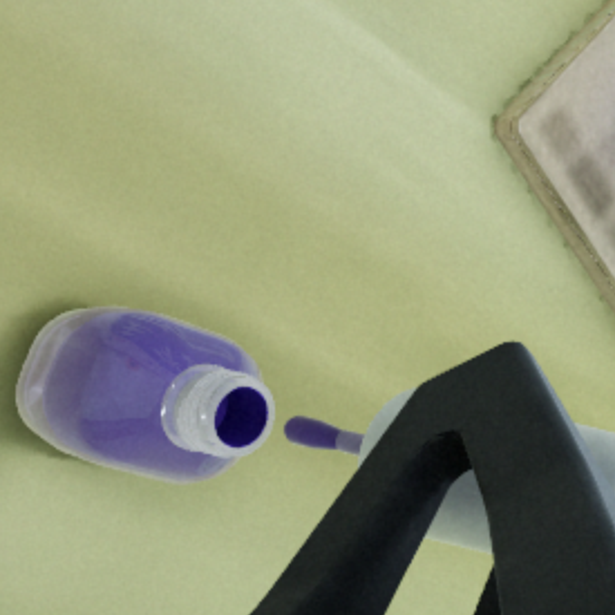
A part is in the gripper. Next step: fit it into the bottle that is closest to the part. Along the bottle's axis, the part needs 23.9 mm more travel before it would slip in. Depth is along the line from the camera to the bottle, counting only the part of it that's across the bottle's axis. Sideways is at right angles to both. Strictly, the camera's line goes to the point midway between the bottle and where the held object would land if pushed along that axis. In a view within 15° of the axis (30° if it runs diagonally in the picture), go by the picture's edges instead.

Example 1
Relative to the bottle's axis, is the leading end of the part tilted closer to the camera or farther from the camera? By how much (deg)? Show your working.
If it were straight, the part would be seen about 34° from end-on
It's seen about 34° from end-on
Its tail end leans 34 - 34 = 0°
So: 0°
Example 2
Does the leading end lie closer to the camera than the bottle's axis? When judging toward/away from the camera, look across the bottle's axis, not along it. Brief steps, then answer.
Leading end at (292, 428), bottle at (242, 417)
Gap along the axis ≈ 23.9 mm
Pushed straight in, it lands at (206, 407)
Its miss has a component of 36.9 px closer to the camera
Scale that way ≈ 5.75 px/mm
Offset = 36.9 / 5.75 = 6.4 mm
So: Yes
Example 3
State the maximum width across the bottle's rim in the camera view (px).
62
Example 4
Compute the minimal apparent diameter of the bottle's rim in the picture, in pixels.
50
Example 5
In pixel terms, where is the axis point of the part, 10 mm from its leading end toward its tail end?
(333, 438)
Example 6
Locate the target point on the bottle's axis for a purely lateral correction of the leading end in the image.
(329, 438)
